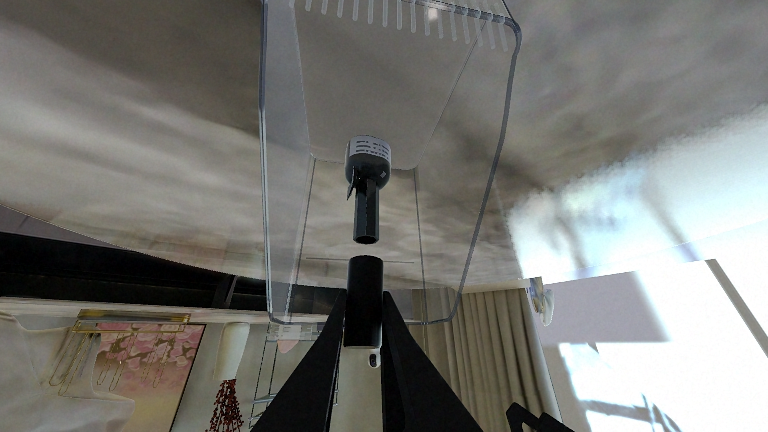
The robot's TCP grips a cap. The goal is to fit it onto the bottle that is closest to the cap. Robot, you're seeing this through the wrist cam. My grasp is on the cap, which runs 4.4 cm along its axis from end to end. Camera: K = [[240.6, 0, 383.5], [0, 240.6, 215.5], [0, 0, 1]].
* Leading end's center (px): [366, 262]
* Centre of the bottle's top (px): [366, 240]
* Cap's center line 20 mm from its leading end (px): [364, 297]
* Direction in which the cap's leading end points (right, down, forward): [0.00, -0.83, 0.55]
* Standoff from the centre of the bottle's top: 14 mm
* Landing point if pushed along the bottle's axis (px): [366, 239]
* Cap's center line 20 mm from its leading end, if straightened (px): [365, 297]
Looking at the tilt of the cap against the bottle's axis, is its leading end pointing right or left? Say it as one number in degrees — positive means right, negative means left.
1
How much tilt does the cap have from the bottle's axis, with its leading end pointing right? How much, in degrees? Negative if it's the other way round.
1
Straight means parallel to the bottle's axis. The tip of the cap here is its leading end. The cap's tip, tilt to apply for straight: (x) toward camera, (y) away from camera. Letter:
x
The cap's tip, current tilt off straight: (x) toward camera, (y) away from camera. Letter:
y
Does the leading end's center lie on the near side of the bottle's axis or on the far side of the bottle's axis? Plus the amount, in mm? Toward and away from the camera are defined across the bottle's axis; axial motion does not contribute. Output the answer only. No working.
0 mm
